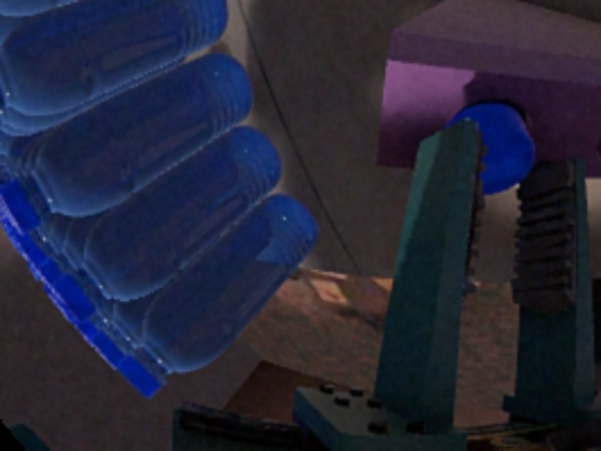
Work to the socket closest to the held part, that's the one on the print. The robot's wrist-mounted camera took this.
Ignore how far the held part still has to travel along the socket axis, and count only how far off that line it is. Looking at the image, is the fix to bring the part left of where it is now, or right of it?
The fix is to bring it right.
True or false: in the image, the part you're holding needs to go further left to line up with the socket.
False
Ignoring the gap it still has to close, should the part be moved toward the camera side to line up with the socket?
No
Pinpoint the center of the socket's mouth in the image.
(489, 132)
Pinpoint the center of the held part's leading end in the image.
(482, 138)
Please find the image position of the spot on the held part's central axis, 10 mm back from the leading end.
(490, 158)
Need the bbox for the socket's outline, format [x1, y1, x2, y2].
[446, 98, 531, 162]
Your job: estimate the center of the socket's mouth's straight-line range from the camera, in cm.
15.2 cm
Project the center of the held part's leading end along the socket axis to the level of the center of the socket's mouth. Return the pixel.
(480, 126)
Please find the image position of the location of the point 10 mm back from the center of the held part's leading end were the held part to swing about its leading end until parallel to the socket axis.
(486, 159)
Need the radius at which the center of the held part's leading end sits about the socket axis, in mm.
4.4 mm
